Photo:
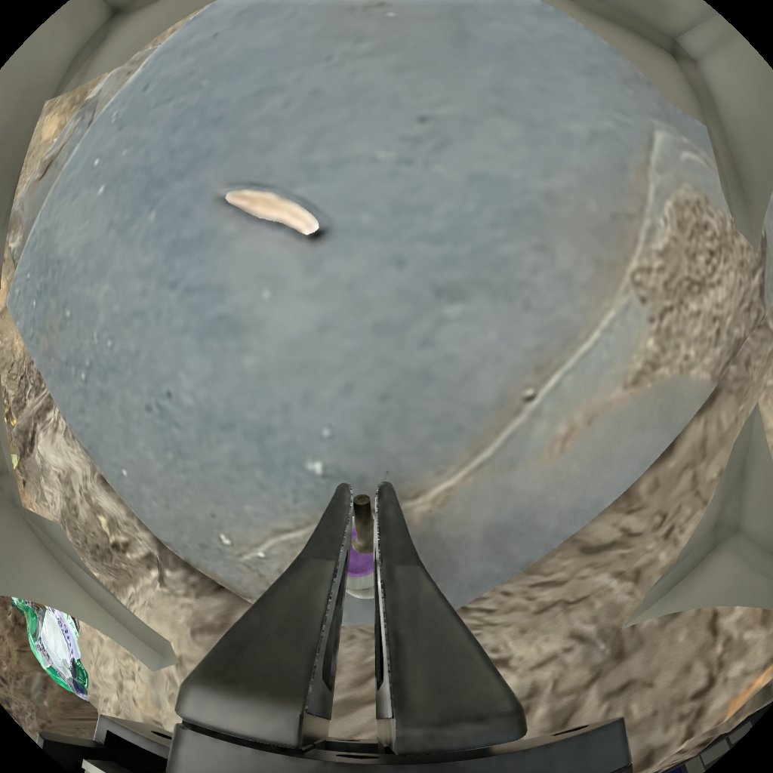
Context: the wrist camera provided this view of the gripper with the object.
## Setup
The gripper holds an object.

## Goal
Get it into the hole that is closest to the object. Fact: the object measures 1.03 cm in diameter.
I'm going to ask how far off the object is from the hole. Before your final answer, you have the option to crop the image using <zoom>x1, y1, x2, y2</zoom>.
<zoom>290, 480, 410, 600</zoom>
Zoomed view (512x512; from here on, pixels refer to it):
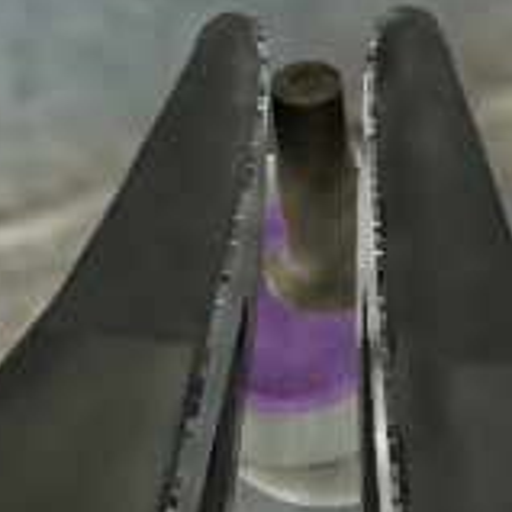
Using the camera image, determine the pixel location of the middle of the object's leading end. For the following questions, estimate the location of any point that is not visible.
x=328, y=283
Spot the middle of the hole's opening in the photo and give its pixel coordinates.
x=286, y=307
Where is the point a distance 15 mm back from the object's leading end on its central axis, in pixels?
x=313, y=150
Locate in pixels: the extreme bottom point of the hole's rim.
x=283, y=399
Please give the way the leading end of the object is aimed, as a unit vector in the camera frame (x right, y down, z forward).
[0.04, 0.94, 0.35]
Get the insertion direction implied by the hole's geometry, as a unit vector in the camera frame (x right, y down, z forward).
[0.04, 0.64, 0.76]
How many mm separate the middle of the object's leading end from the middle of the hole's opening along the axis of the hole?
Can't tell exactly when looking along the axis: about 0 to 4 mm. A look from the side would settle it.
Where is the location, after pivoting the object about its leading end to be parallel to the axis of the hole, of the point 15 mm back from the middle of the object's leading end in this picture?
x=309, y=235
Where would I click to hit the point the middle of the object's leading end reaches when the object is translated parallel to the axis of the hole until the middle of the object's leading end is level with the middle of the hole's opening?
x=330, y=289
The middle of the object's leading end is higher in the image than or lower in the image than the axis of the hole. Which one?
higher
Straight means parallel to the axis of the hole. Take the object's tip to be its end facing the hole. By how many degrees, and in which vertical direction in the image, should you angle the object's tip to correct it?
29.2° up
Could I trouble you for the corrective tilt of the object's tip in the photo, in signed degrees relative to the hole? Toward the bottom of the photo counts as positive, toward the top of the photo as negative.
-29.2°
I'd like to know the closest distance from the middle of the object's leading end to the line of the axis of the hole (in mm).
4 mm
